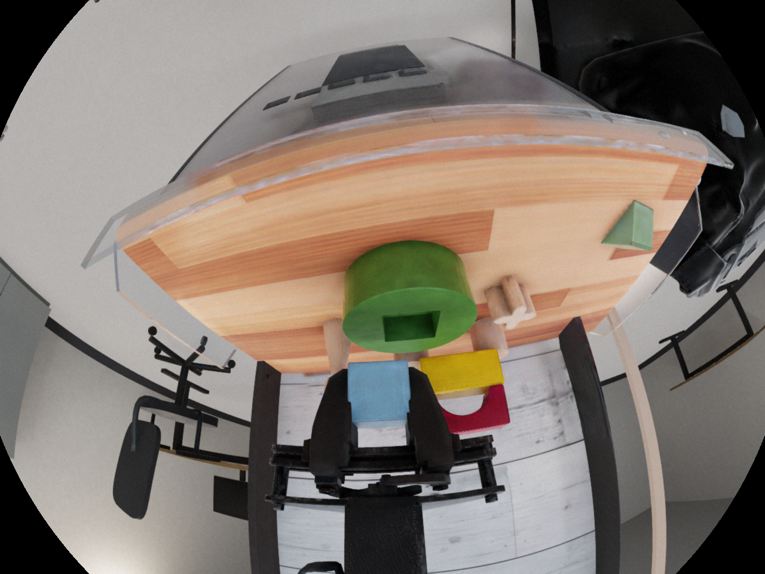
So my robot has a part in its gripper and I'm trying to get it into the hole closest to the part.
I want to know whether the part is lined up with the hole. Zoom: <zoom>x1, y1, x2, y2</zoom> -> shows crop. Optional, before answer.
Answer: <zoom>220, 260, 470, 510</zoom>
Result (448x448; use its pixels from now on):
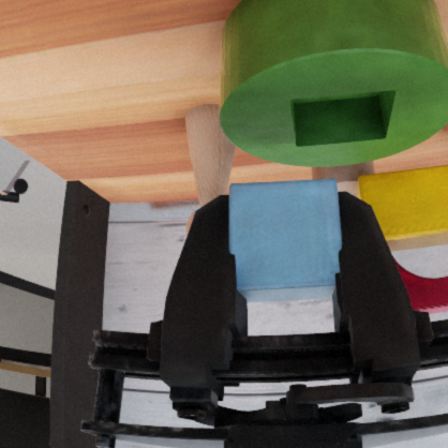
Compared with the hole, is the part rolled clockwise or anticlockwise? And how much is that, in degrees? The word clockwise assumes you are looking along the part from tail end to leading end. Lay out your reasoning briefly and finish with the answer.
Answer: Across its leading end, its midline runs from [236, 200] to [334, 195]
Matched to the hole, that would run from [236, 200] to [334, 194]
So it's rolled about 2° clockwise
Answer: 2 degrees clockwise
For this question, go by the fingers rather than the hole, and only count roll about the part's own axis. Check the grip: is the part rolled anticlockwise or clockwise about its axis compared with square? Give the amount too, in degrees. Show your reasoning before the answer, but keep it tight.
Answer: Across its leading end, its midline runs from [236, 200] to [334, 195]
Square in the fingers, that would run from [236, 200] to [334, 195]
So it's rolled about 0°
Answer: 0 degrees
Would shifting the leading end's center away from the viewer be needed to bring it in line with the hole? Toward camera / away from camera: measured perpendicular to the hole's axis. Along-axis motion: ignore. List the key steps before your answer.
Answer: Leading end at [285, 198], hole at [342, 121]
Gap along the axis ≈ 25.2 mm
Pushed straight in, it lands at [281, 122]
Its miss has a component of 4.4 px toward the viewer
Scale that way ≈ 1.44 px/mm
Offset = 4.4 / 1.44 = 3.1 mm
Answer: yes
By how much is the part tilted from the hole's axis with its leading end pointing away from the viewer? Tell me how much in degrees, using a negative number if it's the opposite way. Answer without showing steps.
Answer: 0
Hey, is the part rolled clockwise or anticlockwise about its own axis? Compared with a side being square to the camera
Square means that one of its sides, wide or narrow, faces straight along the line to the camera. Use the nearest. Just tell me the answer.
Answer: anticlockwise
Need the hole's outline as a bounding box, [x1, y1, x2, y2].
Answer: [289, 89, 396, 146]
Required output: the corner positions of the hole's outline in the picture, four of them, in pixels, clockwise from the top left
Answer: [289, 99], [396, 89], [385, 138], [296, 146]
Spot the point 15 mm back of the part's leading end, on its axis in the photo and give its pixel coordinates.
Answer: [287, 247]
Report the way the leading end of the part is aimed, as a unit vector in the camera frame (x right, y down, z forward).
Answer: [-0.04, -0.81, 0.58]
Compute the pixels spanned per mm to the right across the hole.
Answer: 3.1
